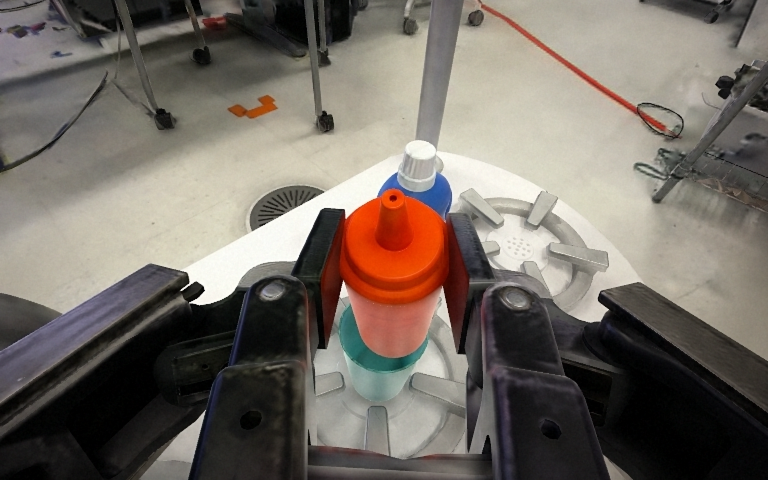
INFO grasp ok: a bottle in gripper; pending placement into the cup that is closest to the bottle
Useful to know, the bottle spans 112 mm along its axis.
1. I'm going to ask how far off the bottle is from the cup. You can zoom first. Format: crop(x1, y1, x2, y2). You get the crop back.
crop(180, 40, 620, 480)
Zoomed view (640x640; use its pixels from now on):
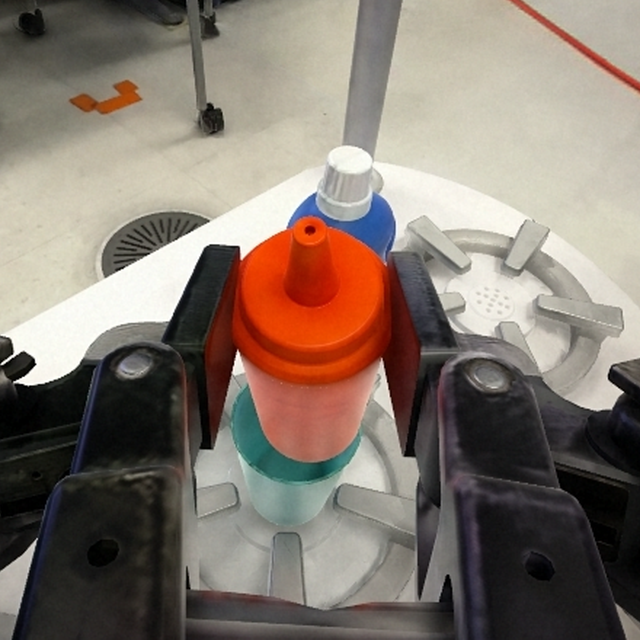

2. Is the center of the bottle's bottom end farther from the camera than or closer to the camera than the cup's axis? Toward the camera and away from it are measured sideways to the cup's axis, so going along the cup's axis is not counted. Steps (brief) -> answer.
Lower end at [310, 410], cup at [296, 419]
Gap along the axis ≈ 15.5 mm
Pushed straight in, it lands at [307, 430]
Its miss has a component of 9.8 px closer to the camera
Scale that way ≈ 2.52 px/mm
Offset = 9.8 / 2.52 = 3.9 mm
So: Closer

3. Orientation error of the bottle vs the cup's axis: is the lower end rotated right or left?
Right

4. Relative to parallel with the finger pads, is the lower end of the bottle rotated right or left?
Right

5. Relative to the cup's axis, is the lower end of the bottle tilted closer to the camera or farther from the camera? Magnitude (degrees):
Farther, 13 deg

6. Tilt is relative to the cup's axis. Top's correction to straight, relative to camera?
13° away from the camera.

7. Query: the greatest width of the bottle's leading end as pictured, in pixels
102 px

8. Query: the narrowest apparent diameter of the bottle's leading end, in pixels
100 px

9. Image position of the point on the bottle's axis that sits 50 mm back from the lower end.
[310, 360]

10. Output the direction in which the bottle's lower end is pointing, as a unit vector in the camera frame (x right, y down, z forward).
[0.02, 0.46, 0.89]

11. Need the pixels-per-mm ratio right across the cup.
2.7

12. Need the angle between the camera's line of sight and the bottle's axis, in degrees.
15 deg

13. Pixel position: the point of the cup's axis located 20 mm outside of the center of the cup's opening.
[300, 392]

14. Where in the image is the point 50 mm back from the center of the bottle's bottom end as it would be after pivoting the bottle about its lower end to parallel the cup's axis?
[323, 323]
